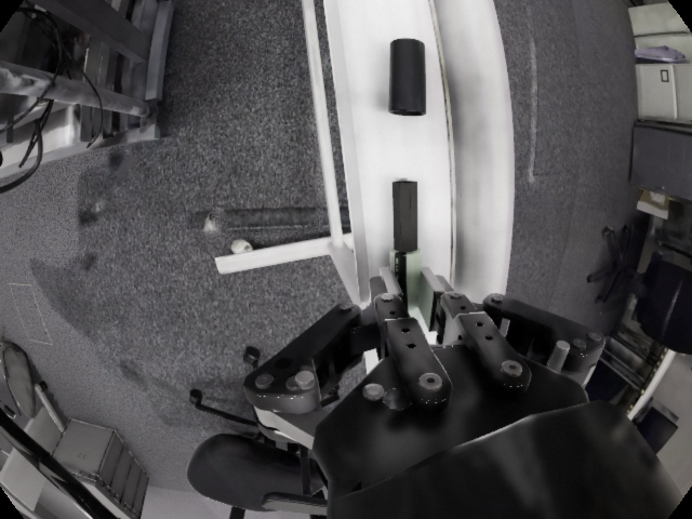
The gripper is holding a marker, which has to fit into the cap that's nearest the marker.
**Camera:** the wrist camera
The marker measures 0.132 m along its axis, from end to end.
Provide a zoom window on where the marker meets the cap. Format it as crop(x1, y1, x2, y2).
crop(330, 70, 530, 270)
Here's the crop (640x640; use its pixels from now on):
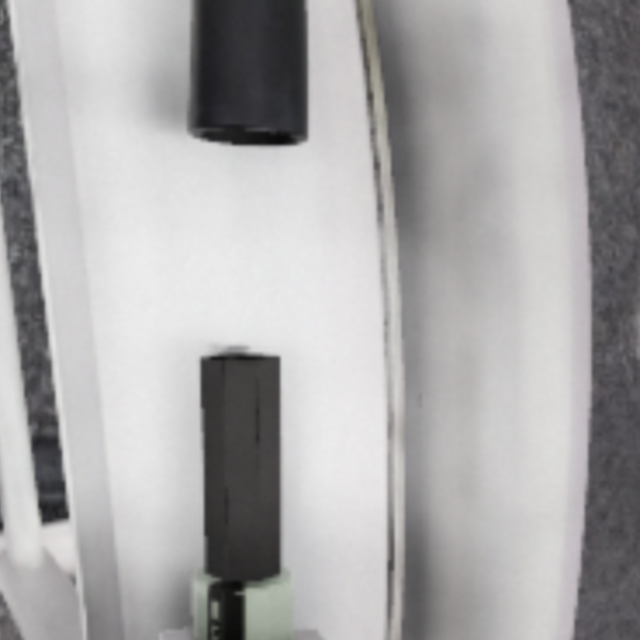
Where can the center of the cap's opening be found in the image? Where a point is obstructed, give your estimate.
(247, 137)
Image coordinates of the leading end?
(239, 356)
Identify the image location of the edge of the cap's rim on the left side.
(198, 135)
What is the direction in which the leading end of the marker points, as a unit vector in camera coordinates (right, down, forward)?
[-0.07, -0.94, -0.33]
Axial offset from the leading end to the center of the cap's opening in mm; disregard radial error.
35.5 mm
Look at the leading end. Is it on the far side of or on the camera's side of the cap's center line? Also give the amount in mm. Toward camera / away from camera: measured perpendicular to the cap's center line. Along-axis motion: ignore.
Can't tell exactly from this view: somewhere between 7.0 mm to the camera's side and 8.0 mm to the far side. A closer look or another angle would help.
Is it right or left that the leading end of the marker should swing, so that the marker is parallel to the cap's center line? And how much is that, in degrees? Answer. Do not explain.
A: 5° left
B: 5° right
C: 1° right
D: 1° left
B
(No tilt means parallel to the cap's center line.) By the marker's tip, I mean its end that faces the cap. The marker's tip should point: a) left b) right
b
